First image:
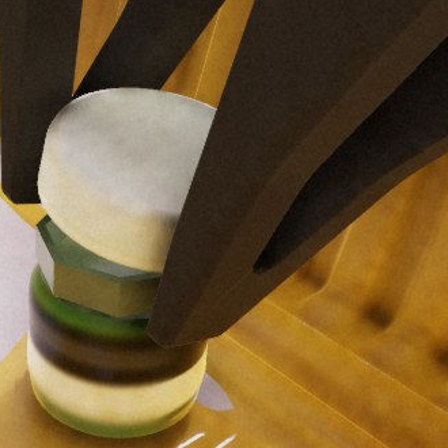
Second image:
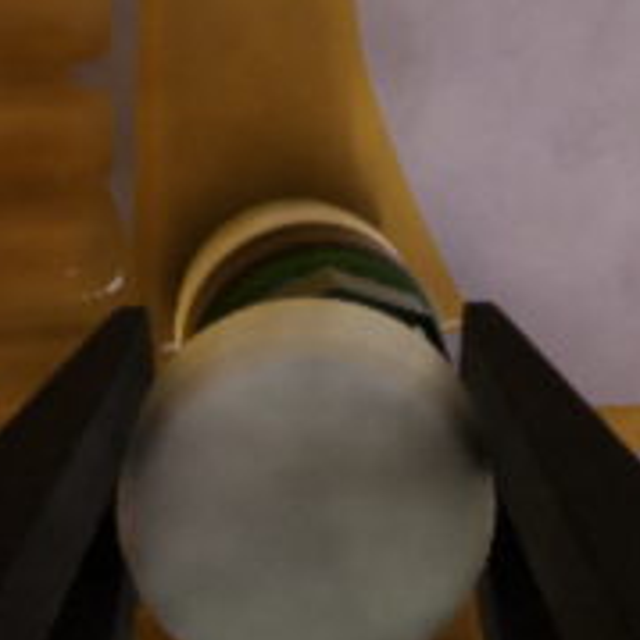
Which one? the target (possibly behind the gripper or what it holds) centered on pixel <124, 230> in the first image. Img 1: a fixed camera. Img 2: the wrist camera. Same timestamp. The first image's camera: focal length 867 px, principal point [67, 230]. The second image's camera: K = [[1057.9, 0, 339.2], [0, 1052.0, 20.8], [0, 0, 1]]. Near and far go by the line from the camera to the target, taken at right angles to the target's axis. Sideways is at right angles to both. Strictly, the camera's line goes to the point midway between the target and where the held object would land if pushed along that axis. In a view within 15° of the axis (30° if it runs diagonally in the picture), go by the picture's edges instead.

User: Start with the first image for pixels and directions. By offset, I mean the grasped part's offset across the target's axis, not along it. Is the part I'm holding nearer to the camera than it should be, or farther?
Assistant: It's nearer than it should be.

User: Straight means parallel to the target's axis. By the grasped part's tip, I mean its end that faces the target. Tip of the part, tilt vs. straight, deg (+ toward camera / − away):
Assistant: -6°

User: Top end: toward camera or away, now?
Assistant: toward

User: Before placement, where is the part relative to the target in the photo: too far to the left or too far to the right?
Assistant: It's too far to the right.

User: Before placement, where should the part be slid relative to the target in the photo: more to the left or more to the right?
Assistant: It should be slid more to the left.

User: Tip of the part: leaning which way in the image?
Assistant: Left

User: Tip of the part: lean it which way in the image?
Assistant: Right
